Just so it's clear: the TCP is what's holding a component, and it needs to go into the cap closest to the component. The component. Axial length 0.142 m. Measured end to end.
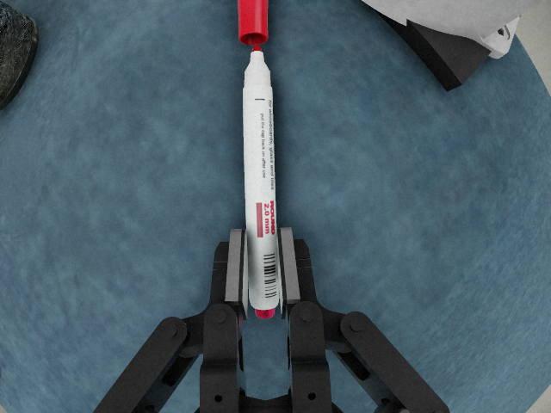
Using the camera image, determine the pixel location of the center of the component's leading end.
(256, 44)

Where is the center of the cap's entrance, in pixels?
(253, 39)

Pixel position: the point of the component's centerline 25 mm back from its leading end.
(257, 86)

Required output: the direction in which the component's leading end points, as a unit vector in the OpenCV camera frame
[-0.03, -1.00, -0.08]

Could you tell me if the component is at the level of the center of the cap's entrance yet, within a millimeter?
no

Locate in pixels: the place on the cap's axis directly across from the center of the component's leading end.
(253, 45)

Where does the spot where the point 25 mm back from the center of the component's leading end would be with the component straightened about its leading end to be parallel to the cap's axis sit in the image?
(258, 87)

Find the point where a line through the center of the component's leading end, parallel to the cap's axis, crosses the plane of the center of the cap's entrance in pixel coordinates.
(256, 37)

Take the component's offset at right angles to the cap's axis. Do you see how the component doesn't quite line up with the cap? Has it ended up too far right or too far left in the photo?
It's ended up too far right.

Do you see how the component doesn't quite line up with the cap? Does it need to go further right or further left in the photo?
It needs to go further left.

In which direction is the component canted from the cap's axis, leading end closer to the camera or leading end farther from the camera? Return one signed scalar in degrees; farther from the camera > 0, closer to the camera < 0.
1.3

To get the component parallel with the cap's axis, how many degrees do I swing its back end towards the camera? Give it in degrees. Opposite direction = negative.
-1.3

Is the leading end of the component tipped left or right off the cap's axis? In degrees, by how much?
0.6° right

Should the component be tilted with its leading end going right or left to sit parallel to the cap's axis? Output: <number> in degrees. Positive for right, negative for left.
-0.6
